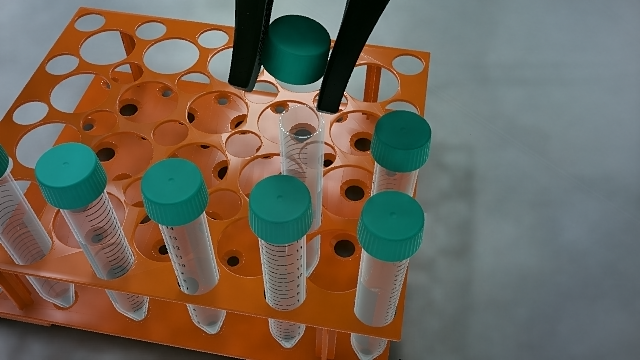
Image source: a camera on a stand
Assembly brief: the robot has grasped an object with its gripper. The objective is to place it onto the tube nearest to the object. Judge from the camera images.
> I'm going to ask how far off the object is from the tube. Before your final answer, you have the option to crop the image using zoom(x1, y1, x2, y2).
zoom(220, 30, 380, 190)
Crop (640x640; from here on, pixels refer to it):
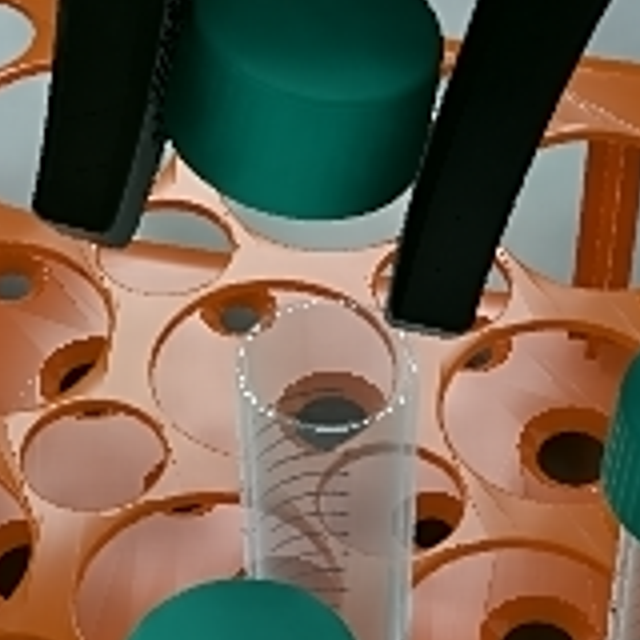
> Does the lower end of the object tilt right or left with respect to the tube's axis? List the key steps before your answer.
Lower end at (294, 127)
10 mm back along its center line: (317, 31)
If it were straight, that would be at (292, 27)
The difference has a component of 24.5 px right
At about 13.03 px/mm, that's 24.5 / 13.03 = 1.9 mm
Its rear end leans asin(1.9 / 10) = 11° that way, so its lower end points left
So: Left
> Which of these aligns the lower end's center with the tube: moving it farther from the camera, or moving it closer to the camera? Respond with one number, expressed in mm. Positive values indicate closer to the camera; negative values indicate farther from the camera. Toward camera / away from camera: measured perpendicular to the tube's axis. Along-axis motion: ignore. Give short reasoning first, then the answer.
Lower end at (294, 127), tube at (327, 364)
Gap along the axis ≈ 26.9 mm
Pushed straight on, it lands at (299, 360)
Its miss has a component of 4.8 px farther from the camera
Scale that way ≈ 8.22 px/mm
Offset = 4.8 / 8.22 = 0.6 mm
So: 0.6
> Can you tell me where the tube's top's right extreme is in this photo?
(420, 363)
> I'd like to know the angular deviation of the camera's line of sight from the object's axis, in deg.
49°
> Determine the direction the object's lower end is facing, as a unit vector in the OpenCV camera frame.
[-0.21, 0.59, 0.78]
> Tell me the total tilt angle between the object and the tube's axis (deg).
11°
